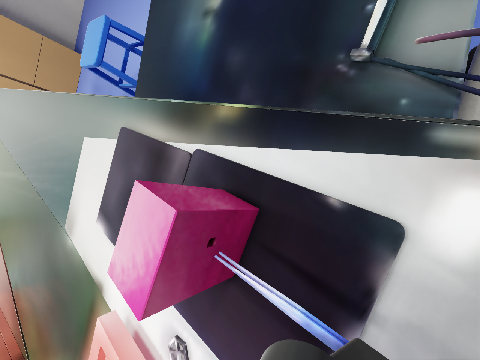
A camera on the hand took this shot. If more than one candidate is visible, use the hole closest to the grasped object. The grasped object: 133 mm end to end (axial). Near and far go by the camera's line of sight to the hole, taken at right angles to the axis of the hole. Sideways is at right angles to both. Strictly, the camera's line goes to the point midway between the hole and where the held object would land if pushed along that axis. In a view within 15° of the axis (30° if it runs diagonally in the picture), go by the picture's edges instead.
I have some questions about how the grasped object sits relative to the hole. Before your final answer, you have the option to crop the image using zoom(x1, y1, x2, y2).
zoom(160, 210, 260, 310)
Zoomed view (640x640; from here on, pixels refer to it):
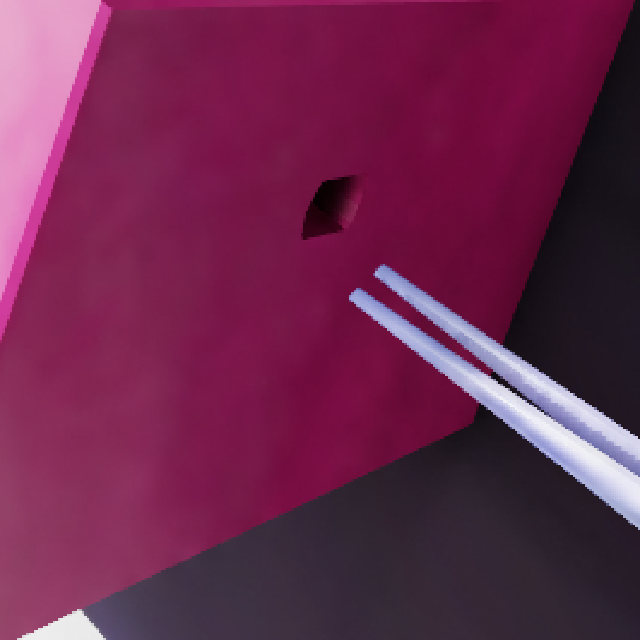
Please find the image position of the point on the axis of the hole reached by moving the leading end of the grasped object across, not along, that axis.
(407, 261)
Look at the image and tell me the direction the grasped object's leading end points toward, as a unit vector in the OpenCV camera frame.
[-0.81, -0.42, 0.42]
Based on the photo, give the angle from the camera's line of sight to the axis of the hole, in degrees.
58
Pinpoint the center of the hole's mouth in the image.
(333, 206)
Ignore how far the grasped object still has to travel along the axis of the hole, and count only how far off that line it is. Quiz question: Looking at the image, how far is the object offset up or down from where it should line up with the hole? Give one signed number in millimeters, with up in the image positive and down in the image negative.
-3.4 mm
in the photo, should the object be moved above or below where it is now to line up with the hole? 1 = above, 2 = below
1
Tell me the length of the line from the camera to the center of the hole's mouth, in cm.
12.9 cm
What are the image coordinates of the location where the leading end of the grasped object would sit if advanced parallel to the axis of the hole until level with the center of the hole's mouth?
(292, 223)
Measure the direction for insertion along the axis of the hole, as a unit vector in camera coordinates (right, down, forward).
[-0.75, -0.34, 0.56]
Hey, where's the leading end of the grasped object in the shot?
(366, 281)
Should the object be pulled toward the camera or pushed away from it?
pushed
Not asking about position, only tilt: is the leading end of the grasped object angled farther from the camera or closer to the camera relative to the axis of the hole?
closer
